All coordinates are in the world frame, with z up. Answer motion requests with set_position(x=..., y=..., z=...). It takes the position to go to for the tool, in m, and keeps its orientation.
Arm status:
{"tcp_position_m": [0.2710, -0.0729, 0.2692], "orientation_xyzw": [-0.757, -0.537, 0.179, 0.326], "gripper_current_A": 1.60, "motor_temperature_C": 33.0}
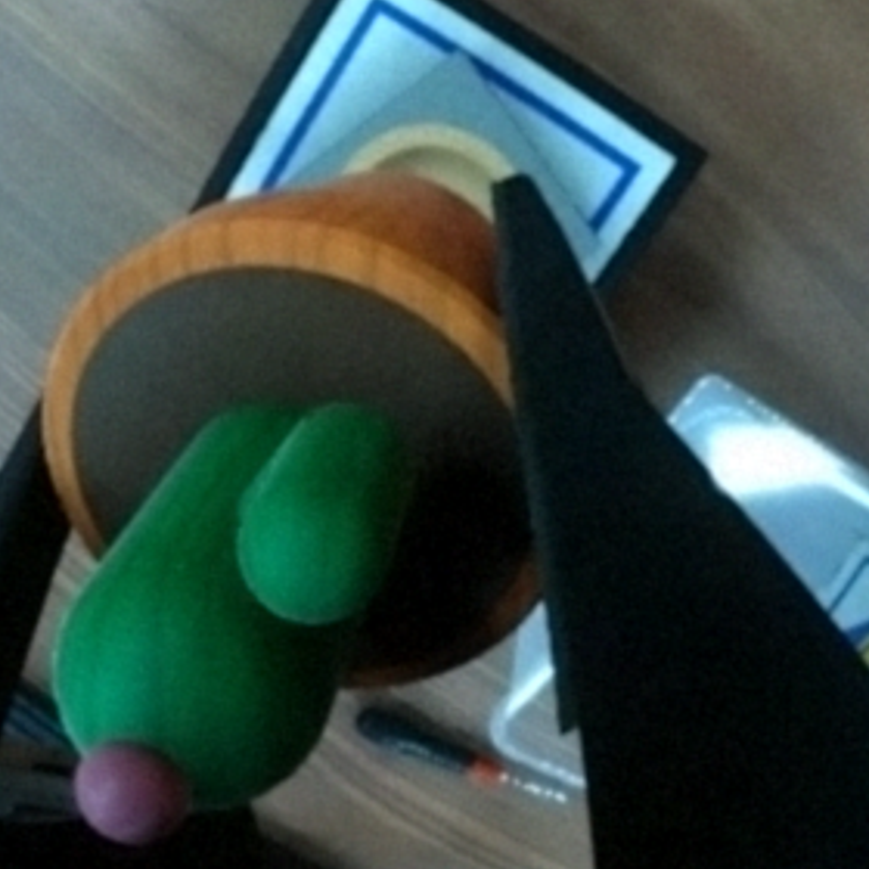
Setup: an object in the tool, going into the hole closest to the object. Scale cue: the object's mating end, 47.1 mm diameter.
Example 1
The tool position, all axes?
[0.2710, -0.0729, 0.2692]

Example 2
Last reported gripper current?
1.60 A
